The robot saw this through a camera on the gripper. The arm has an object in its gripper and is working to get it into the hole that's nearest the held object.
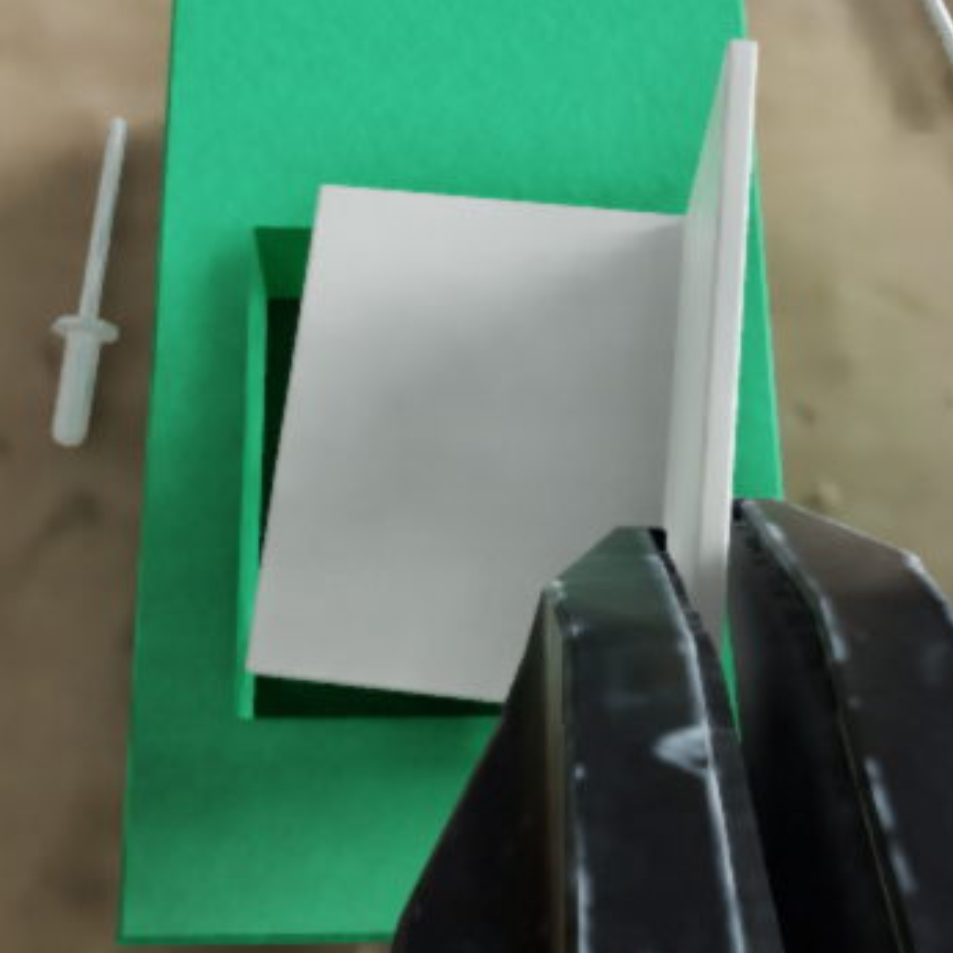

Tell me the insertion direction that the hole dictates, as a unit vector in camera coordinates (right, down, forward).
[-0.05, 0.33, 0.94]
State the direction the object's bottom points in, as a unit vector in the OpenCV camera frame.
[0.05, 0.32, 0.94]
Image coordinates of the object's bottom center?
[486, 440]
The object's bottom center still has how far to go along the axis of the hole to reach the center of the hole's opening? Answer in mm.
Unclear from nearly end-on: about 0 to 12 mm. A look from the side would help.
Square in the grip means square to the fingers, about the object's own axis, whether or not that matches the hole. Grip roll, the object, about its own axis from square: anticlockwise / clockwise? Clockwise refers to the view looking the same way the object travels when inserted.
Clockwise
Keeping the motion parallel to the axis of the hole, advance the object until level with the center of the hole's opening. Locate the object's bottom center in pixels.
[482, 452]
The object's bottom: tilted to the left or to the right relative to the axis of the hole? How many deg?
Right, 6°
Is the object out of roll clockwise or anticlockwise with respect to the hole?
Clockwise
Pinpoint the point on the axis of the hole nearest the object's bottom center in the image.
[448, 448]
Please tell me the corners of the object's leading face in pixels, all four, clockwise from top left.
[322, 191], [706, 225], [672, 723], [247, 673]
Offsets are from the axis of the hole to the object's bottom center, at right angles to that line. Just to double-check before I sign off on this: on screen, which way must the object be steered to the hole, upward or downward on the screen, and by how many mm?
Downward, 0.7 mm
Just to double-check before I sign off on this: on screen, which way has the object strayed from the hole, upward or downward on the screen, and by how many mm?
Upward, 0.7 mm
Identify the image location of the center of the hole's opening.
[445, 460]
